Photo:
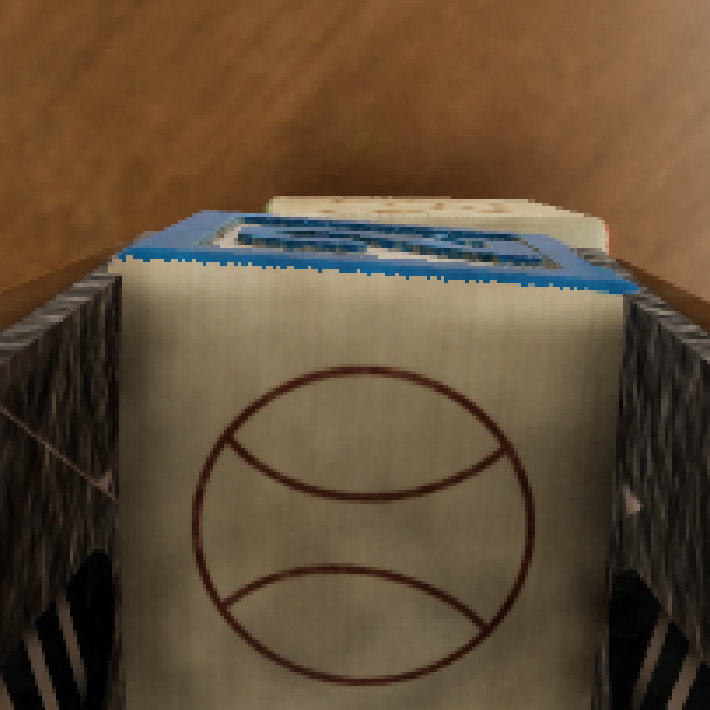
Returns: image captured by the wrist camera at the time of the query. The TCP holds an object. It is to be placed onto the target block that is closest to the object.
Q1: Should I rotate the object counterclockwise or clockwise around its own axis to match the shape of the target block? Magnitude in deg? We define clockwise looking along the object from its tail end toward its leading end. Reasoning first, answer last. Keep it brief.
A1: Across its leading end, its midline runs from (182,390) to (544,414)
Matched to the target block, that would run from (182,400) to (544,404)
So it's rolled about 3° clockwise
So: Counterclockwise, 3°
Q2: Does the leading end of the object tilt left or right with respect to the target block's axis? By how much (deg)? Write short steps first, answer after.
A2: Leading end at (363,402)
30 mm back along its center line: (363,533)
If it were straight, that would be at (408,528)
The difference has a component of 44.9 px left
At about 17.74 px/mm, that's 44.9 / 17.74 = 2.5 mm
Its tail end leans asin(2.5 / 30) = 5° that way, so its leading end points right
So: Right, 5°
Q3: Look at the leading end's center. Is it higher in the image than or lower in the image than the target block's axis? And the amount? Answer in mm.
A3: Lower, 0.1 mm
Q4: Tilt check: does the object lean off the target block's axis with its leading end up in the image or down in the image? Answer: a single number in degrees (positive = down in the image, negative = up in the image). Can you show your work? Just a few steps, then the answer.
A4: Leading end at (363,402)
30 mm back along its center line: (363,533)
If it were straight, that would be at (408,528)
The difference has a component of 4.3 px down in the image
At about 16.6 px/mm, that's 4.3 / 16.6 = 0.3 mm
Its tail end leans asin(0.3 / 30) = 1° that way, so its leading end points up in the image
So: -1
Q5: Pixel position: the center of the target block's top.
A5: (438,392)
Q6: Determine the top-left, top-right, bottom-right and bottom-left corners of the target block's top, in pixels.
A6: (262,215), (614,219), (596,549), (265,559)
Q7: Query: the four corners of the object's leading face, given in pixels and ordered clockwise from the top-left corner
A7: (190,208), (561,234), (525,580), (179,558)
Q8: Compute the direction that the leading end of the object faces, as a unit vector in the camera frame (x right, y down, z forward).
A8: [-0.04, -0.17, 0.98]
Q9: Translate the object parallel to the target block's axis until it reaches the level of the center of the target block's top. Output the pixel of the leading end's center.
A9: (361,395)
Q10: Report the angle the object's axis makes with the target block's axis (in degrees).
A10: 5°
